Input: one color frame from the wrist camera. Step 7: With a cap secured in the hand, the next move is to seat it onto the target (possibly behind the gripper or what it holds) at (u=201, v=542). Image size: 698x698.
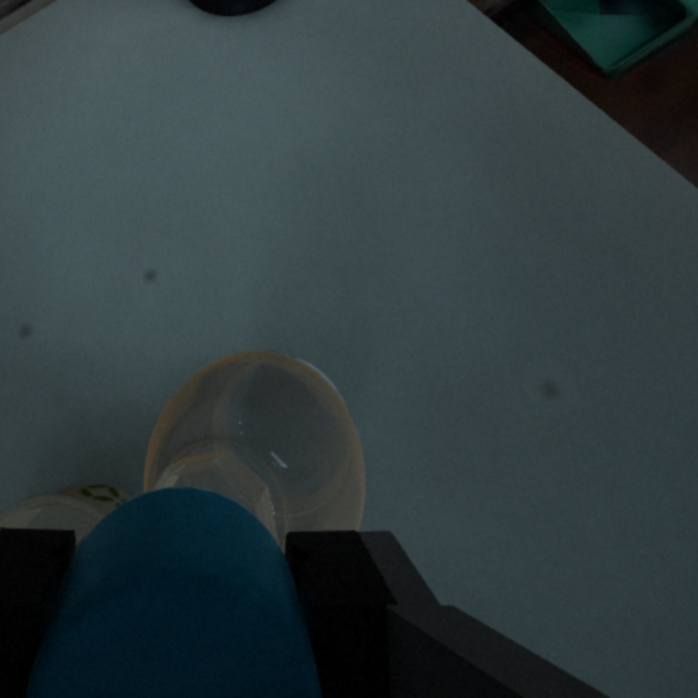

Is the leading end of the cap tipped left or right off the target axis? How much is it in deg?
left, 13°
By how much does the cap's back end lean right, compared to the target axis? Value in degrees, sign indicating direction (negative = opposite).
13
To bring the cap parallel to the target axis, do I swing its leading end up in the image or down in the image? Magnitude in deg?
down, 18°
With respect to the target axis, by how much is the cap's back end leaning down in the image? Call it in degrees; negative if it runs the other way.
18
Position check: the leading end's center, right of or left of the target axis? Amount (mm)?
right, 2.9 mm
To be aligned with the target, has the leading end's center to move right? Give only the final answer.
no
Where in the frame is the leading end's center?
(178, 610)
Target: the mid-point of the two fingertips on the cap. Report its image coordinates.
(179, 581)
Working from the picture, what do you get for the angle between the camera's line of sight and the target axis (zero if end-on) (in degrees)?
19°
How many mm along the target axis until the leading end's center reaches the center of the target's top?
26.4 mm
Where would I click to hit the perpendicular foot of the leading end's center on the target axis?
(157, 604)
